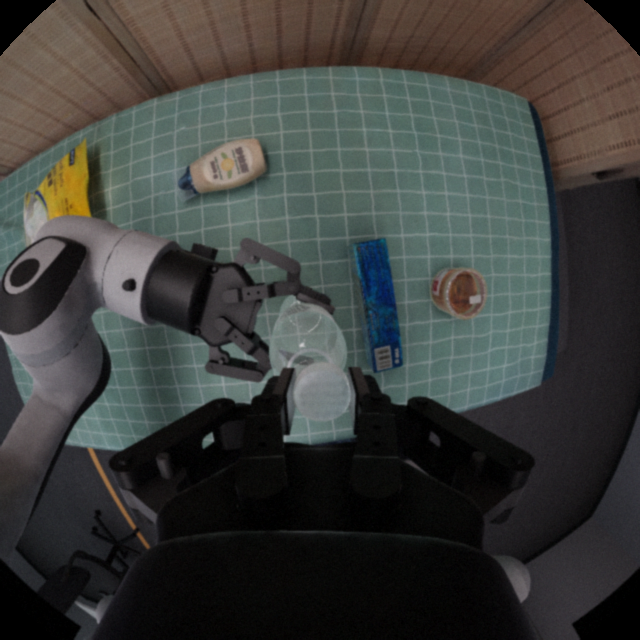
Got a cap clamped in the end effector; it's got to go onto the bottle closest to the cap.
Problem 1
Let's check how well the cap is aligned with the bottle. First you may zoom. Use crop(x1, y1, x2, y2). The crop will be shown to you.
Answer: crop(270, 330, 380, 440)
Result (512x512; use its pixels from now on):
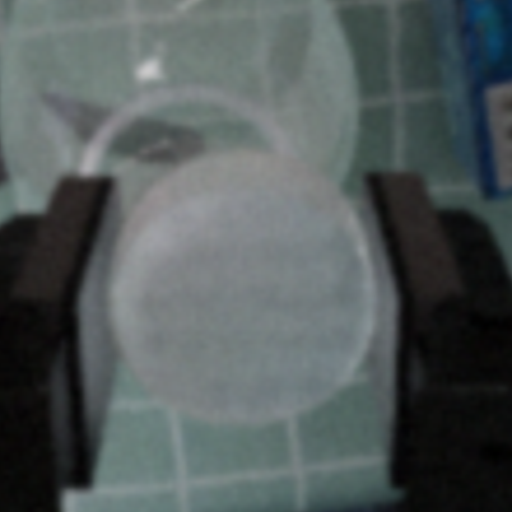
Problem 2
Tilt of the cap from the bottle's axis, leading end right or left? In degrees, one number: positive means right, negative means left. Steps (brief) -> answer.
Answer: Leading end at [240, 264]
10 mm back along its center line: [241, 301]
If it were straight, that would be at [248, 302]
The difference has a component of 7.0 px left
At about 8.86 px/mm, that's 7.0 / 8.86 = 0.8 mm
Its rear end leans asin(0.8 / 10) = 5° that way, so its leading end points right
Answer: 5
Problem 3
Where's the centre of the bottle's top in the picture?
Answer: [195, 231]
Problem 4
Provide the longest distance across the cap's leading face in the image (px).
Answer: 254
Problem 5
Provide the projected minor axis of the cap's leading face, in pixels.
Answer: 228
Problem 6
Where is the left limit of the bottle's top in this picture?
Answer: [93, 247]
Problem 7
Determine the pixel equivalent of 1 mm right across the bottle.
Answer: 7.8
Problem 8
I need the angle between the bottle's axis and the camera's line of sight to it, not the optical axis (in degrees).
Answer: 24
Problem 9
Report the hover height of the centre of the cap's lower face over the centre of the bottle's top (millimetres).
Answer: 11.0
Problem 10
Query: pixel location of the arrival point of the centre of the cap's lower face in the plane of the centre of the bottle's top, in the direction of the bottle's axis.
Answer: [233, 228]
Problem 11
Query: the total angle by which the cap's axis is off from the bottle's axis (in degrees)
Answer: 5
